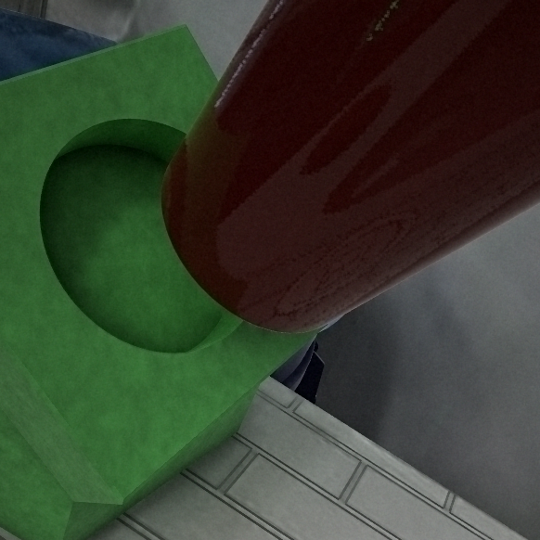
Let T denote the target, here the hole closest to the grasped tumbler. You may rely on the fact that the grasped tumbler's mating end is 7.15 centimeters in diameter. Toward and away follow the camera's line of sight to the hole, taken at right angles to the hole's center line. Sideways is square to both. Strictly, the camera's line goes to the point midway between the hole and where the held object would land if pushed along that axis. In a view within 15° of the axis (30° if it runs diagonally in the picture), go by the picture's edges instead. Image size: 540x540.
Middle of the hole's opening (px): (164, 235)
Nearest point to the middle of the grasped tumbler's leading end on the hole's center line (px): (202, 212)

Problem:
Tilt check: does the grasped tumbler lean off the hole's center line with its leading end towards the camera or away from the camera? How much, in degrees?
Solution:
7° towards

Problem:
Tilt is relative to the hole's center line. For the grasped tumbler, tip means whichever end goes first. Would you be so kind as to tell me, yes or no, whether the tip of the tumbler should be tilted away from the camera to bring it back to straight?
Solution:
Yes
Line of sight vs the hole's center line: 32°
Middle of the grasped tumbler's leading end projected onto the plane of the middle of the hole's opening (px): (222, 255)
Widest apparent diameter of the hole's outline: 251 px
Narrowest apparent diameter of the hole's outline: 204 px
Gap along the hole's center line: 24 mm

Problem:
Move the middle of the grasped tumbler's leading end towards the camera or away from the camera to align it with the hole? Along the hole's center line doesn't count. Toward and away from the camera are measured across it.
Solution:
Towards

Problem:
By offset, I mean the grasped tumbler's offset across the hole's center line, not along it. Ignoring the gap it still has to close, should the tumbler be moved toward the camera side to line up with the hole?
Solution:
Yes
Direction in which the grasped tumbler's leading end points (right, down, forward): [-0.61, 0.38, 0.70]

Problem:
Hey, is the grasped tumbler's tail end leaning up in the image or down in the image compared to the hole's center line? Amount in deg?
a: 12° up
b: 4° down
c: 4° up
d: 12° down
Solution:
a

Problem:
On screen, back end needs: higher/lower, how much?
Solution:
Lower, 12°

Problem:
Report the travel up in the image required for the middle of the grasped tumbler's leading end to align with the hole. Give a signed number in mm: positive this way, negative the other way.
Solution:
14

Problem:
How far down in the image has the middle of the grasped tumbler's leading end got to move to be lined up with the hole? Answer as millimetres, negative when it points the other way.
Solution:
-14
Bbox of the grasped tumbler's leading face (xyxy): [159, 141, 347, 335]
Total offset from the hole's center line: 21 mm
